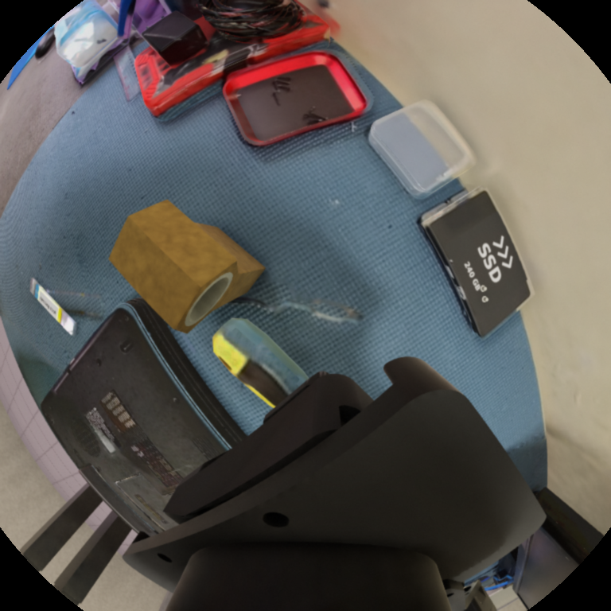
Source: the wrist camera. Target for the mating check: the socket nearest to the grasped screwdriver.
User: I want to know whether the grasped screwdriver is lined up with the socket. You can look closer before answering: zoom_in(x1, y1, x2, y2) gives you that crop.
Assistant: zoom_in(130, 260, 290, 420)
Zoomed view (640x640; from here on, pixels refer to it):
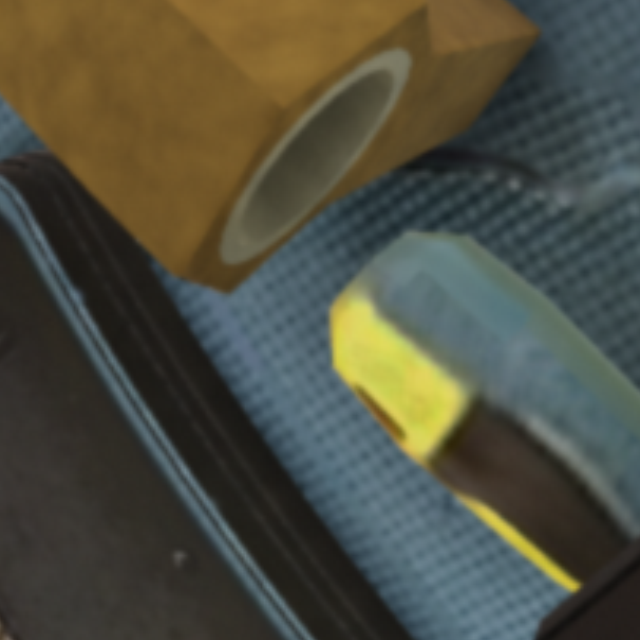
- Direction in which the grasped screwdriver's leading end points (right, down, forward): [-0.72, -0.69, -0.04]
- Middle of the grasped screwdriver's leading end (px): (364, 266)
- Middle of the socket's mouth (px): (317, 158)
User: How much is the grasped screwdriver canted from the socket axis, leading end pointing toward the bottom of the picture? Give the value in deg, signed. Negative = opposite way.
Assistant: -4
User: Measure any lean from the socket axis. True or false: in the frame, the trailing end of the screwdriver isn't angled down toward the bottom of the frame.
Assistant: False
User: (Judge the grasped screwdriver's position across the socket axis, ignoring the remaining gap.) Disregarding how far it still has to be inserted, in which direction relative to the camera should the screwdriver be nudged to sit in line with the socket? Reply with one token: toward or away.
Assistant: toward
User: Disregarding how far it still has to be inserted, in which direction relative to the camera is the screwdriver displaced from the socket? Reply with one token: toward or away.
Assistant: away
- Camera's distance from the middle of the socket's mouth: 12.3 cm
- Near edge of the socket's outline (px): (296, 134)
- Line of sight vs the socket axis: 76°
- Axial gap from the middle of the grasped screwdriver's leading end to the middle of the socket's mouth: 11.7 mm
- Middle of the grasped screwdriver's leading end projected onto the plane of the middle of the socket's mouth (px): (293, 202)
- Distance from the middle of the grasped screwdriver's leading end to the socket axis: 7.8 mm
